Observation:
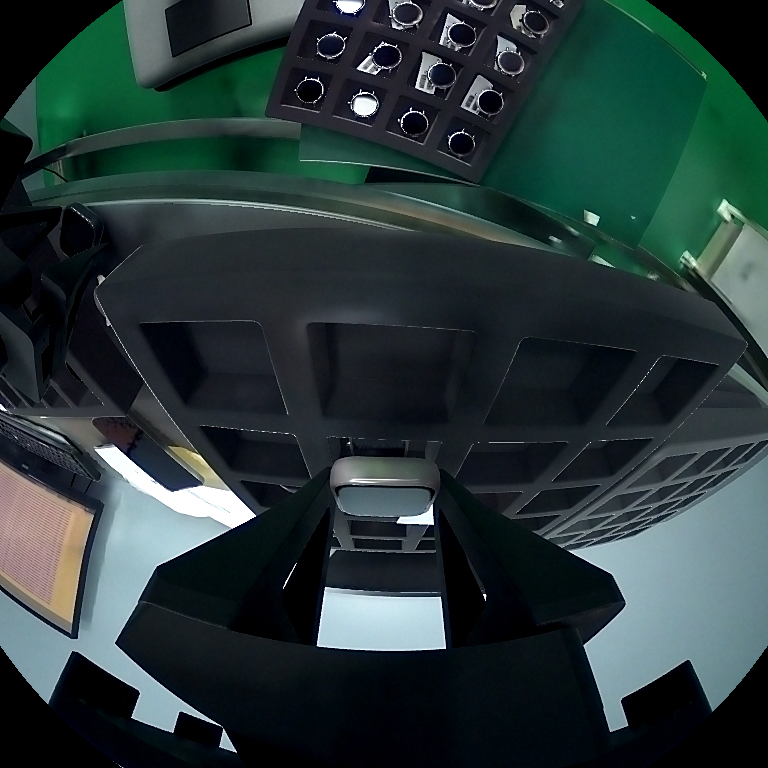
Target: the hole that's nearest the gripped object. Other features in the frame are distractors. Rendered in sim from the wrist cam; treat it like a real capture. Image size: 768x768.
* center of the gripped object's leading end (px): (384, 475)
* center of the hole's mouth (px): (389, 383)
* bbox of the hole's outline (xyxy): [304, 322, 481, 426]
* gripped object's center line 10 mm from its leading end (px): (384, 500)
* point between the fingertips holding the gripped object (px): (384, 481)
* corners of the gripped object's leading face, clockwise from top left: (335, 451), (436, 454), (422, 492), (346, 490)
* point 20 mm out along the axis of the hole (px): (387, 424)
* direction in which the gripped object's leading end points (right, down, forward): [0.02, -0.79, 0.61]
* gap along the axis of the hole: 33.4 mm
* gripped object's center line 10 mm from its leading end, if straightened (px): (384, 500)
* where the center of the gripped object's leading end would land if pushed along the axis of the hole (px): (387, 405)

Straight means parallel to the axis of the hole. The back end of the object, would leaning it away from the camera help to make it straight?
No

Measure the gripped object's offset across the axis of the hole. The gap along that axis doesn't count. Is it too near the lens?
No

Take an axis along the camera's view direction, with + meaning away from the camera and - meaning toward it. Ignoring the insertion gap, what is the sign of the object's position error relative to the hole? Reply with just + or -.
+
